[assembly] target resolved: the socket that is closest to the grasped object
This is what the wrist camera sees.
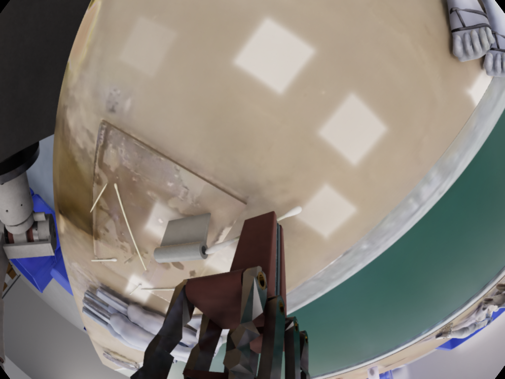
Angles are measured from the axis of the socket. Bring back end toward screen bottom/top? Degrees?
Toward screen bottom, 15°

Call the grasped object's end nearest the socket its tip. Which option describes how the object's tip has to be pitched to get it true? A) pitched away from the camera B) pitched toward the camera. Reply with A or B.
A

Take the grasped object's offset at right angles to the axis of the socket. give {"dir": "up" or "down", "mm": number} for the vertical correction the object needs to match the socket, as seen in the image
{"dir": "up", "mm": 1.8}

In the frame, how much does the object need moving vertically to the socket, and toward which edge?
1.8 mm, toward the top edge

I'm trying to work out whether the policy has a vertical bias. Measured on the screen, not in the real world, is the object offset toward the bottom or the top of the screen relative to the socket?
Bottom
